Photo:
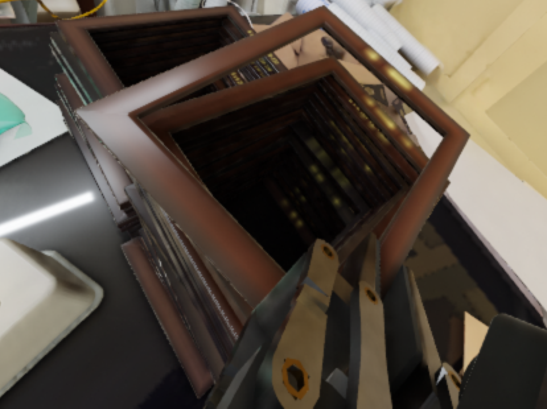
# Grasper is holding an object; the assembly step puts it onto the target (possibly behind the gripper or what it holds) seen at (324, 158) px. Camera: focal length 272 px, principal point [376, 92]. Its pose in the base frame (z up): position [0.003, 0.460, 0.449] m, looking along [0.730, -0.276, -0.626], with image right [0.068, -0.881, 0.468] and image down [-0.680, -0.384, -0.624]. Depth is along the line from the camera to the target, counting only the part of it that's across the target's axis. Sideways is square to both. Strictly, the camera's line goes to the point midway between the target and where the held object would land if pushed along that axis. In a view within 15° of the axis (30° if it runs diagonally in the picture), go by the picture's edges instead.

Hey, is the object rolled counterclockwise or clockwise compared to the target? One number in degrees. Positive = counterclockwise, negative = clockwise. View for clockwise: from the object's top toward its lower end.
8
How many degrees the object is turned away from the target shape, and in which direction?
8° counterclockwise
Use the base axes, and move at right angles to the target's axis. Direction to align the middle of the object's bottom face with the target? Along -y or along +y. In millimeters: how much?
-y, 11 mm
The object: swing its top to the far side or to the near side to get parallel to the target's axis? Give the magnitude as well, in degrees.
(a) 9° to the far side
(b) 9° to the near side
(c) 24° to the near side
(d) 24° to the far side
a
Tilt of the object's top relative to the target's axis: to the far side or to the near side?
near side
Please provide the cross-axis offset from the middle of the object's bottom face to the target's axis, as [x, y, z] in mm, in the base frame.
[-2.4, -11.3, 0.0]
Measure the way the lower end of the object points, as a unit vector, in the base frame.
[0.14, -0.07, -0.99]
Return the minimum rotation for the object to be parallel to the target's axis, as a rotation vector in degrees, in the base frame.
[4, 8, 0]
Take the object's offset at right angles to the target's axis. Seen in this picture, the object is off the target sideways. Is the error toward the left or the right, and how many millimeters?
Toward the left, 12 mm
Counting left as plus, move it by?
-12 mm
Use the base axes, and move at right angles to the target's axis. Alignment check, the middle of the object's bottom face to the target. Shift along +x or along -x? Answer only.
-x
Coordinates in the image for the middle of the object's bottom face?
[321, 135]
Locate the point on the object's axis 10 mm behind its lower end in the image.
[325, 129]
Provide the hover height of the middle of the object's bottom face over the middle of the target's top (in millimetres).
23 mm
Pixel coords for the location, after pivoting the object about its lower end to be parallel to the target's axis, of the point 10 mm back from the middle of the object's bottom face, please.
[326, 127]
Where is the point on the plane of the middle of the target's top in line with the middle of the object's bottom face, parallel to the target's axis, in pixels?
[311, 151]
